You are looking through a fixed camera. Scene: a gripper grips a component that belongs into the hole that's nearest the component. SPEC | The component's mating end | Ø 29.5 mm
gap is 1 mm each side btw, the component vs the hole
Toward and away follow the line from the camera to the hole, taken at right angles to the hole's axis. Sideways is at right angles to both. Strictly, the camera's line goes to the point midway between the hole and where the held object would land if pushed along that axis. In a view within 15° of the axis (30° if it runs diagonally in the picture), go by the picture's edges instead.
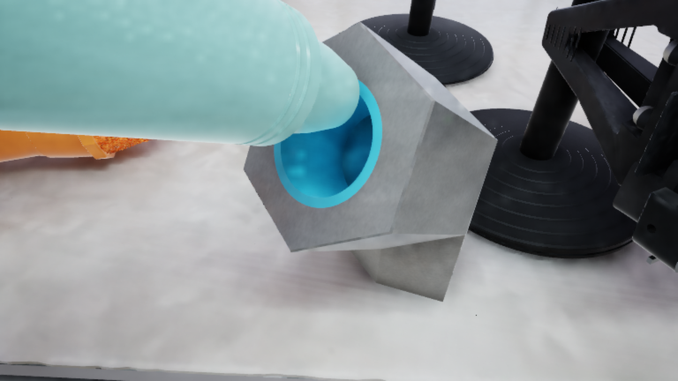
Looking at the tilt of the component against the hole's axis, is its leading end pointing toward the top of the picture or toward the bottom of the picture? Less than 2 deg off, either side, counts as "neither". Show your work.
Leading end at (333, 95)
50 mm back along its center line: (166, 47)
If it were straight, that would be at (156, 16)
The difference has a component of 26.6 px toward the bottom of the picture
At about 6.14 px/mm, that's 26.6 / 6.14 = 4.3 mm
Its back end leans asin(4.3 / 50) = 5° that way, so its leading end points toward the top of the picture
Answer: up
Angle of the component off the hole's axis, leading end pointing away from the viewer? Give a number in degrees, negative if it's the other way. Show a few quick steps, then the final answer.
If it were straight, the component would be seen about 40° from end-on
It's seen about 35° from end-on
Its back end leans 40 - 35 = 5° toward the viewer, so its leading end points away from the viewer
Answer: 5
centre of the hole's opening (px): (323, 140)
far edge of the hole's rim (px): (284, 124)
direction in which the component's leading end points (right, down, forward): [0.54, -0.03, 0.84]
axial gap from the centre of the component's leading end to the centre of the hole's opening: 3.0 mm
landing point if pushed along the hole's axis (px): (340, 98)
